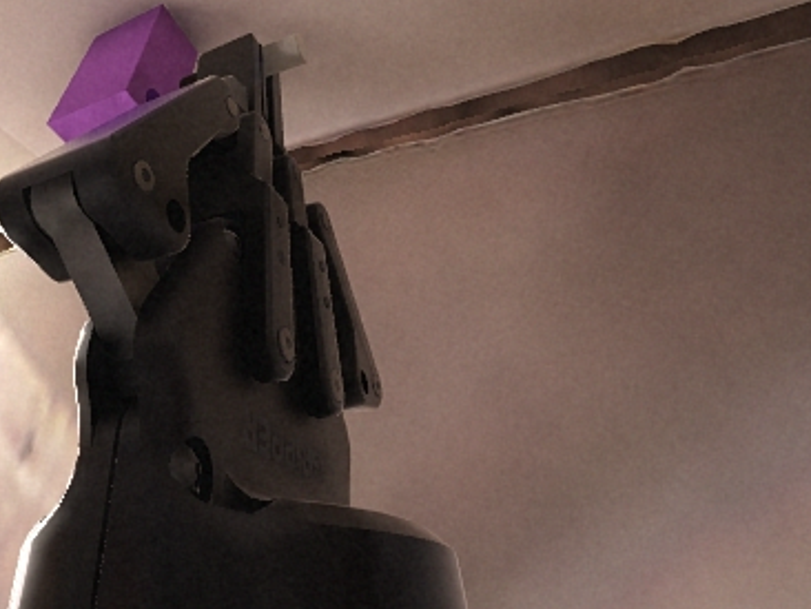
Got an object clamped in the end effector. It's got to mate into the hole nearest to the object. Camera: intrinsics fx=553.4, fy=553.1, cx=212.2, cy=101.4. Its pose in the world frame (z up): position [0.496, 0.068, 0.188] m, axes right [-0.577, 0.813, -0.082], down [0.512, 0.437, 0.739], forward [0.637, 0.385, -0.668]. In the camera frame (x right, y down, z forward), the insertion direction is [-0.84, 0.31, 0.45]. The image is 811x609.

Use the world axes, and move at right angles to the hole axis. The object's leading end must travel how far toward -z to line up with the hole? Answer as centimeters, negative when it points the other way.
+0.28
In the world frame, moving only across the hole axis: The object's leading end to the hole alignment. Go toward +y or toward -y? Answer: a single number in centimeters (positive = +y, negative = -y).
+0.16
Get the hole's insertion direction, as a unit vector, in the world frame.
[0.93, -0.37, 0.00]
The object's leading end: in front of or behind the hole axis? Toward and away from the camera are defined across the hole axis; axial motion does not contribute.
in front
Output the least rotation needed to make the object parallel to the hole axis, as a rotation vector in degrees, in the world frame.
[0, 0, 0]
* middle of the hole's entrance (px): [155, 102]
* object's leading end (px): [186, 91]
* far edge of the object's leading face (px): [192, 88]
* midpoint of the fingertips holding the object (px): [238, 62]
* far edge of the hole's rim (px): [162, 99]
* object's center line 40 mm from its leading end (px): [288, 50]
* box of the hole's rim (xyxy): [145, 88, 164, 116]
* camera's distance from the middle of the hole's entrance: 20.7 cm
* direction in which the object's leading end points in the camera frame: [-0.84, 0.32, 0.44]
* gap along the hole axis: 1.60 cm
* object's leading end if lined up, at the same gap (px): [190, 88]
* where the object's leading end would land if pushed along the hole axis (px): [151, 105]
